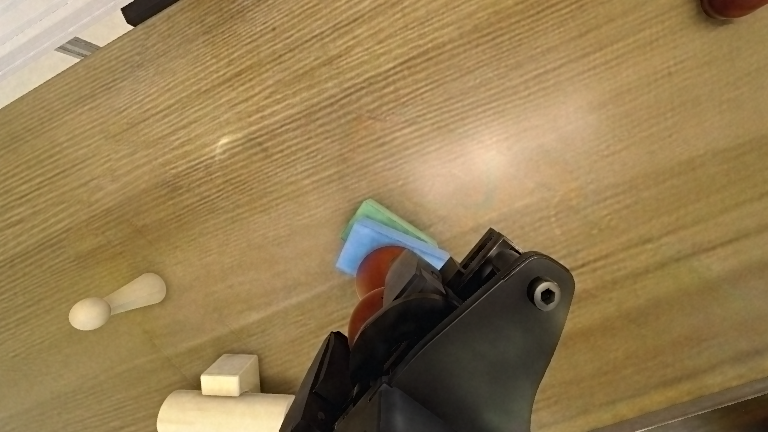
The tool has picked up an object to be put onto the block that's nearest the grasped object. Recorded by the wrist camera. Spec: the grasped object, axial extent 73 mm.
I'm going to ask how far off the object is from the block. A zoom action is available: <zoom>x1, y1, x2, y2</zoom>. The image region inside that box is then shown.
<zoom>290, 140, 510, 360</zoom>
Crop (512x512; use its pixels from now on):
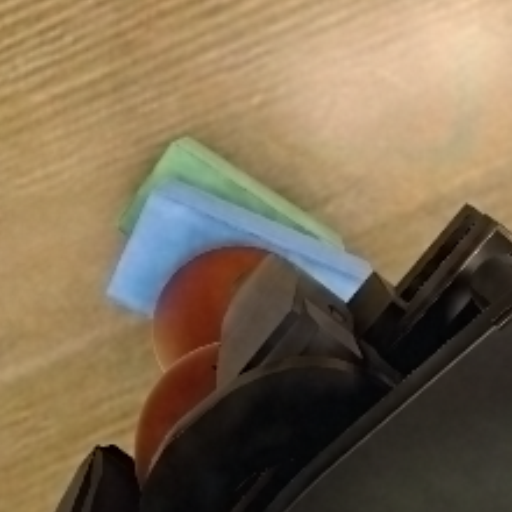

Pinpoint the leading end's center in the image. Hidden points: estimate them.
[239, 329]

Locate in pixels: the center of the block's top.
[240, 294]

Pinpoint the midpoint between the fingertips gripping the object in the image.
[225, 406]

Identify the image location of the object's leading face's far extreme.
[219, 409]

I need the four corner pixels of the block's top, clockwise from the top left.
[145, 188], [384, 290], [333, 399], [101, 298]

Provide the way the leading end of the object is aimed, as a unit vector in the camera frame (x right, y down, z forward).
[0.03, -0.12, 0.99]

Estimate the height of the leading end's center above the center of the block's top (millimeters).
6

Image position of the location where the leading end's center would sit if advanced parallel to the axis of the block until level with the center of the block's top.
[241, 321]

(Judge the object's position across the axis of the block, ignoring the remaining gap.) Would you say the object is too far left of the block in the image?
No

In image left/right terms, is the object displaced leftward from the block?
No

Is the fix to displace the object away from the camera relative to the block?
No

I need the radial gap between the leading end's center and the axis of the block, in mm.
6
